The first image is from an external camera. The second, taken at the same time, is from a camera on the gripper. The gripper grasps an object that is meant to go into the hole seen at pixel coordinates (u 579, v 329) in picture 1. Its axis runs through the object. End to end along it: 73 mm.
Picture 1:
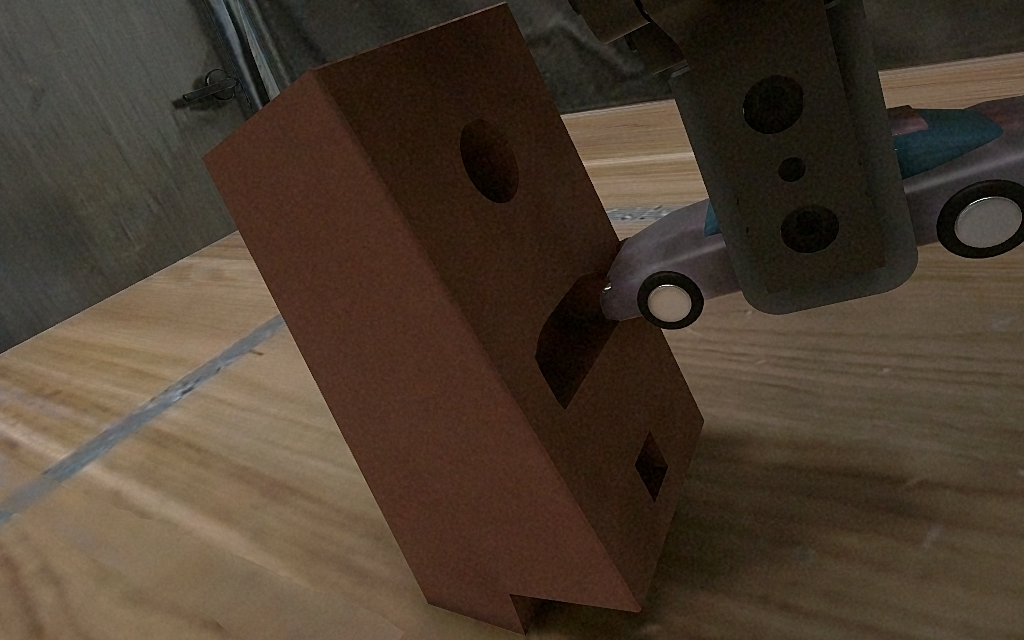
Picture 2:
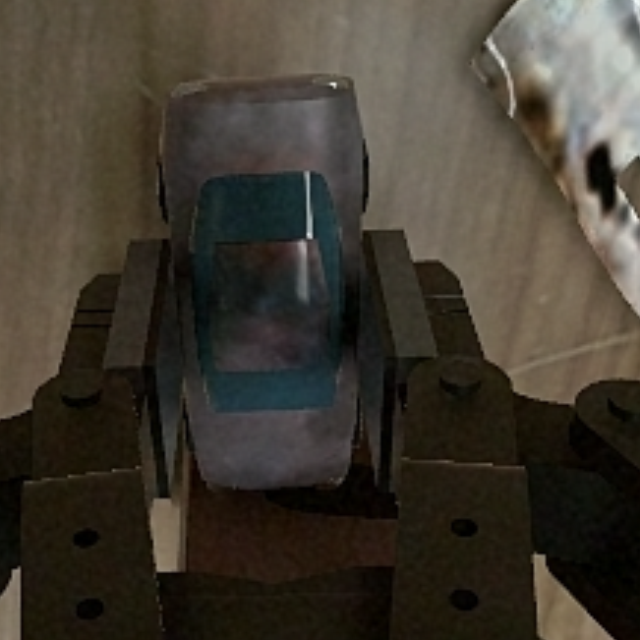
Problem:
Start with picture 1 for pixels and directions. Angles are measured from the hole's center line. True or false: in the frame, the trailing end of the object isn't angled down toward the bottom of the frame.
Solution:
True
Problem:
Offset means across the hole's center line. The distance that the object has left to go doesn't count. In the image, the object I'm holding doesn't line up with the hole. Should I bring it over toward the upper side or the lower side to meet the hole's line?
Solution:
lower
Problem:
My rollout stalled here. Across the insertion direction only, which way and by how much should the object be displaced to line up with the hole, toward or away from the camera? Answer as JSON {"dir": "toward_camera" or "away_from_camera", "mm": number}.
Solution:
{"dir": "toward_camera", "mm": 11.2}
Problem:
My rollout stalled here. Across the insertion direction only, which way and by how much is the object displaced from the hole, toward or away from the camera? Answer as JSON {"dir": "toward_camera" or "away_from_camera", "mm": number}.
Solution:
{"dir": "away_from_camera", "mm": 11.2}
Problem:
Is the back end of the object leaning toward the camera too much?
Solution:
No
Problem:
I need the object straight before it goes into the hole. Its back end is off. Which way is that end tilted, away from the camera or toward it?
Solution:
Away from the camera.
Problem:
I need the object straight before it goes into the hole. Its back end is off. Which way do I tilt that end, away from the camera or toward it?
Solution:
Toward the camera.
